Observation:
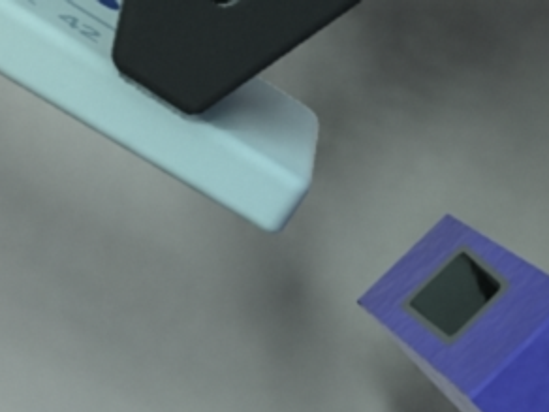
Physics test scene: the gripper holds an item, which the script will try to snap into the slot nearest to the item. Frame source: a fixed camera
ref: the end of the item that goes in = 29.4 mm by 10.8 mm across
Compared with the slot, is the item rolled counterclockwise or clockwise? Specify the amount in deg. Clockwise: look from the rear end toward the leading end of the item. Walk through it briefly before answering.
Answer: Across its leading end, its midline runs from (284, 205) to (323, 150)
Matched to the slot, that would run from (285, 208) to (322, 147)
So it's rolled about 19° clockwise
Answer: Clockwise, 19°
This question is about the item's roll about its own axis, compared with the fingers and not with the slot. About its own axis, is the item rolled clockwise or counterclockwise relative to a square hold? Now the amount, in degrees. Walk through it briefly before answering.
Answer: Across its leading end, its midline runs from (284, 205) to (323, 150)
Square in the fingers, that would run from (285, 208) to (322, 147)
So it's rolled about 19° clockwise
Answer: Clockwise, 19°
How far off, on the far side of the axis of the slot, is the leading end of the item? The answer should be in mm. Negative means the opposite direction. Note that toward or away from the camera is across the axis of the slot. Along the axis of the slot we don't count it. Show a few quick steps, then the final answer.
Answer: Leading end at (303, 178), slot at (456, 292)
Gap along the axis ≈ 28.7 mm
Pushed straight in, it lands at (433, 314)
Its miss has a component of 0.2 px towards the camera
Scale that way ≈ 1.82 px/mm
Offset = 0.2 / 1.82 = 0.1 mm
Answer: -0.1
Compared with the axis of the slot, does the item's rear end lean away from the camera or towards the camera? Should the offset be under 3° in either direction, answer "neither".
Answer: neither
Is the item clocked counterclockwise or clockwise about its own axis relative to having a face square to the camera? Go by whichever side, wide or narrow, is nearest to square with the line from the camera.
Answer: Clockwise
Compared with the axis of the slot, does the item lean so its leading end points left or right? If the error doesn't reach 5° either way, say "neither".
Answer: Right
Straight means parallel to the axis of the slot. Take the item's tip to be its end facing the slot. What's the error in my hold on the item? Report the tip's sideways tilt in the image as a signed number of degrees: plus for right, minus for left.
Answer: 15°
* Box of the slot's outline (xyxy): [410, 253, 500, 334]
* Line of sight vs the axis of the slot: 74°
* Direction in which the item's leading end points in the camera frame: [0.84, 0.49, 0.23]
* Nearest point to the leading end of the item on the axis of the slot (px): (327, 155)
